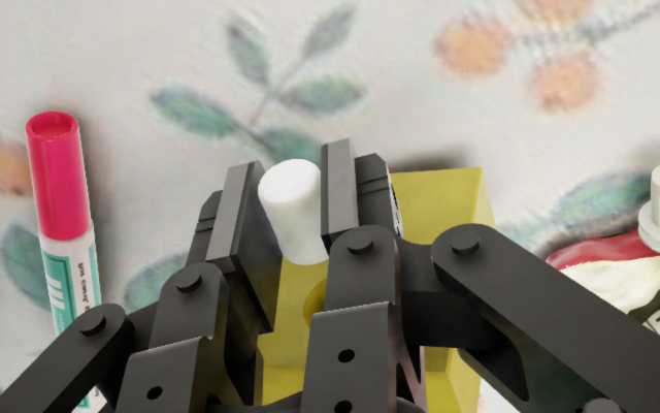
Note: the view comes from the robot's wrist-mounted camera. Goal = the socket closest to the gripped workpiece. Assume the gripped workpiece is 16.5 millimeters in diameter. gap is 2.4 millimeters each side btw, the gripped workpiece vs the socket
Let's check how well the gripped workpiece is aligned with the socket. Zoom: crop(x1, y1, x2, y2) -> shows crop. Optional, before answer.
crop(210, 160, 450, 400)
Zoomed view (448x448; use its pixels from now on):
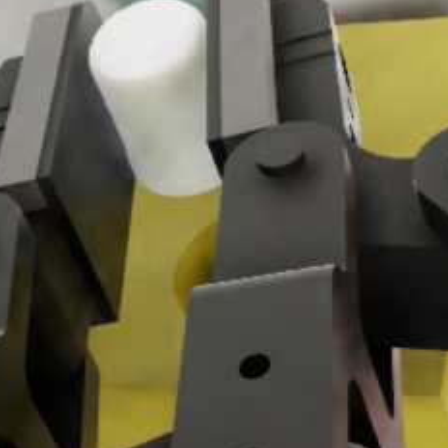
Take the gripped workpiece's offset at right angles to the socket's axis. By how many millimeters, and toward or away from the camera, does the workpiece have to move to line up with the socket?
3.6 mm toward the camera.
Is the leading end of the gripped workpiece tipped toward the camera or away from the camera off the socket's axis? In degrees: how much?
away, 3°
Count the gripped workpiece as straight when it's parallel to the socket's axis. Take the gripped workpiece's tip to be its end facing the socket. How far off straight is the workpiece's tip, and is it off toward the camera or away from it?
3°, away from the camera
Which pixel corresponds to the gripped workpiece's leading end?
[194, 146]
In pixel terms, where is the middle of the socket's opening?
[248, 266]
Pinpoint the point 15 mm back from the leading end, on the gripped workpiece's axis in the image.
[156, 64]
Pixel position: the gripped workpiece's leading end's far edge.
[175, 106]
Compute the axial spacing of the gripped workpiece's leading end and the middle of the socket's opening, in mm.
20.2 mm
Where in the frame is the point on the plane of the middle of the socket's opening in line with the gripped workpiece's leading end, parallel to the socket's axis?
[241, 248]
